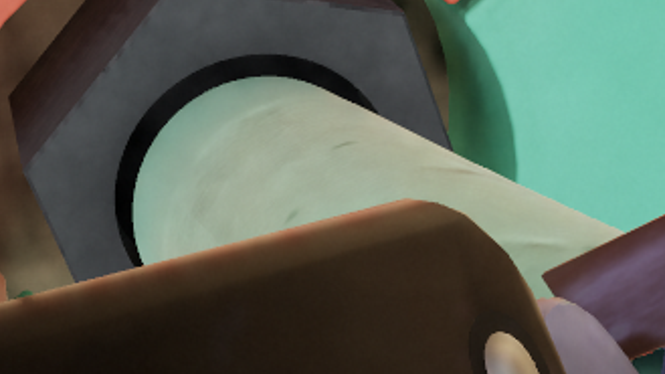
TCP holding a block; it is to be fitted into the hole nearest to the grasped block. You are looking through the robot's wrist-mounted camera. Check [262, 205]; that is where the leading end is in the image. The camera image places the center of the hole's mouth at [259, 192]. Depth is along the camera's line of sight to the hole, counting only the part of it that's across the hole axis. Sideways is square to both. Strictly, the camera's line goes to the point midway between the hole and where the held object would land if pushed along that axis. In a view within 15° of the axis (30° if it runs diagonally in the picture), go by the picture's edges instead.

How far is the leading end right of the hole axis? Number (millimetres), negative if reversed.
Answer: -0.5
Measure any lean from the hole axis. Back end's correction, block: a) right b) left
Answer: b
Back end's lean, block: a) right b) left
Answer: a
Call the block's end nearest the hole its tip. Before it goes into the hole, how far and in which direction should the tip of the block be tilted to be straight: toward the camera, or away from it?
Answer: 7° toward the camera
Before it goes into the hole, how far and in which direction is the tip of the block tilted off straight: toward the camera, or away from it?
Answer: 7° away from the camera
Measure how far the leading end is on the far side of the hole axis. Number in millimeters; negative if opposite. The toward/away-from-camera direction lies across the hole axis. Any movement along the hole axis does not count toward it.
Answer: -0.3
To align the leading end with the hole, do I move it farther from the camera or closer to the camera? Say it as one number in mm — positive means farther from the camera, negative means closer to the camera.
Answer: 0.3
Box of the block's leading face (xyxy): [131, 76, 387, 333]
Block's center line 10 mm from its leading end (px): [279, 219]
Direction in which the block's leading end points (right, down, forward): [-0.33, -0.15, 0.93]
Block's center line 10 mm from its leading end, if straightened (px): [276, 230]
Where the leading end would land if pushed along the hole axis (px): [255, 192]
